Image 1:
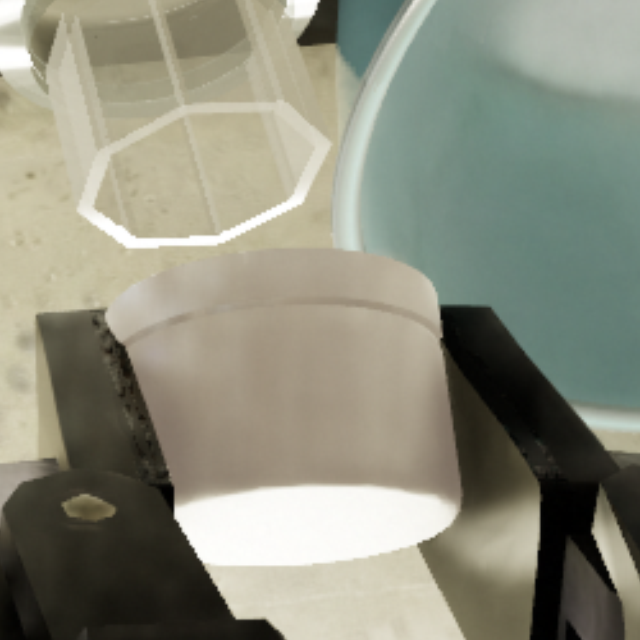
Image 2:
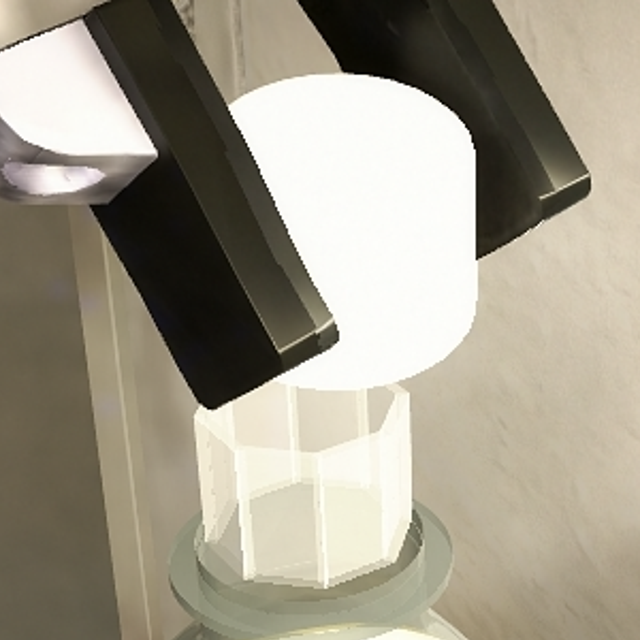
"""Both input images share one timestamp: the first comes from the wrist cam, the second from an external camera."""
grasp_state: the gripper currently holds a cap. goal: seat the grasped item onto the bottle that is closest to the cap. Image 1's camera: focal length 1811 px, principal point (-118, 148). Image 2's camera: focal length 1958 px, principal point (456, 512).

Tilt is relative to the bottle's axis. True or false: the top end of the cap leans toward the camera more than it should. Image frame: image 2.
True
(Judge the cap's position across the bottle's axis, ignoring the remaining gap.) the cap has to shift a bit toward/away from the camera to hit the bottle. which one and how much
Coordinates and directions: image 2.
away, 0.6 mm
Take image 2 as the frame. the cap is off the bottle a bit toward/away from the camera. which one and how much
toward, 0.6 mm
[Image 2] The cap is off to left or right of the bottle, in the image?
Right
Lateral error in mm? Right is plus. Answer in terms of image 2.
4.6 mm
